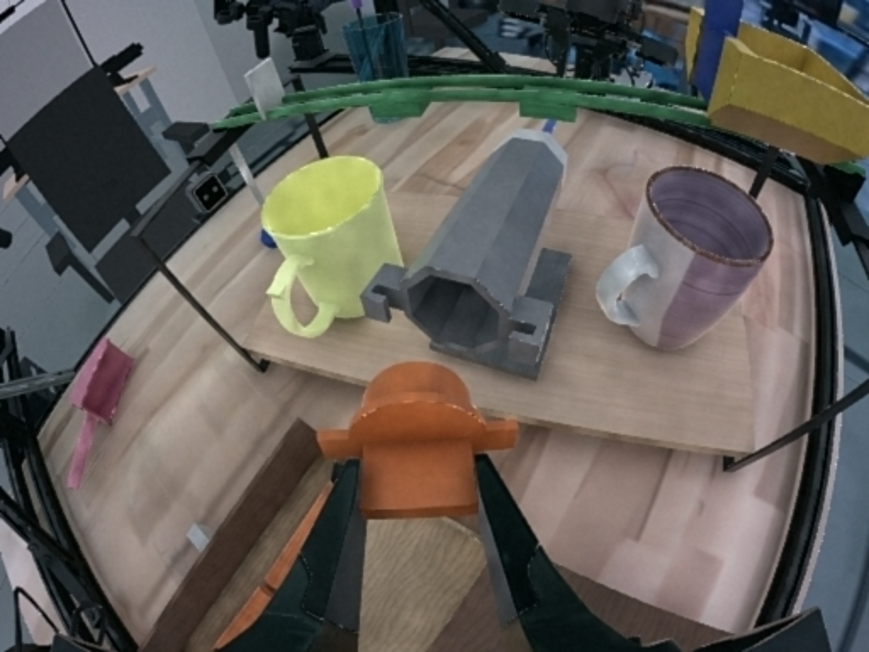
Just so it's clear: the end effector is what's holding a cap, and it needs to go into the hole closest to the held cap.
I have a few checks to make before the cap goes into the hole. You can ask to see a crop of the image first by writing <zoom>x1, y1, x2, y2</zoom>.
<zoom>210, 240, 580, 610</zoom>
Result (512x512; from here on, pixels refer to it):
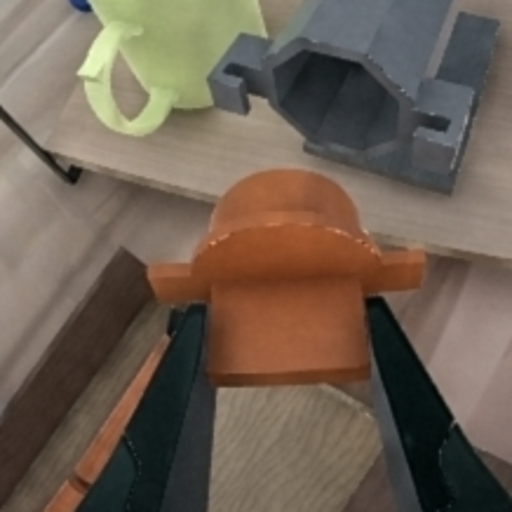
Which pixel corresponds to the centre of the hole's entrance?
[334, 104]
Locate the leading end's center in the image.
[285, 216]
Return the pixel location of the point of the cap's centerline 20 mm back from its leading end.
[286, 279]
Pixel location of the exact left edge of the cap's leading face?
[217, 201]
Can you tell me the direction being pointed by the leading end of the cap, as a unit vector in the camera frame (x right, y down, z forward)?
[-0.05, -0.63, 0.78]
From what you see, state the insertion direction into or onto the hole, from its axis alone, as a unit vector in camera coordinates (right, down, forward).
[0.40, -0.72, 0.57]
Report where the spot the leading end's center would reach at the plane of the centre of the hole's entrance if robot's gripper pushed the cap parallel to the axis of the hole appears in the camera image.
[342, 106]
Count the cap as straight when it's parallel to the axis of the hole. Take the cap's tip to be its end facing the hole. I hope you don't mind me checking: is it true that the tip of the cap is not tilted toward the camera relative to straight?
Yes
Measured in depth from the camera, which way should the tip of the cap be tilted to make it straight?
Toward the camera
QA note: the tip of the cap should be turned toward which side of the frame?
Right
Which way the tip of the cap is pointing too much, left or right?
It points too much to the left.
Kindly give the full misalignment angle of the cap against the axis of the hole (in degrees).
29
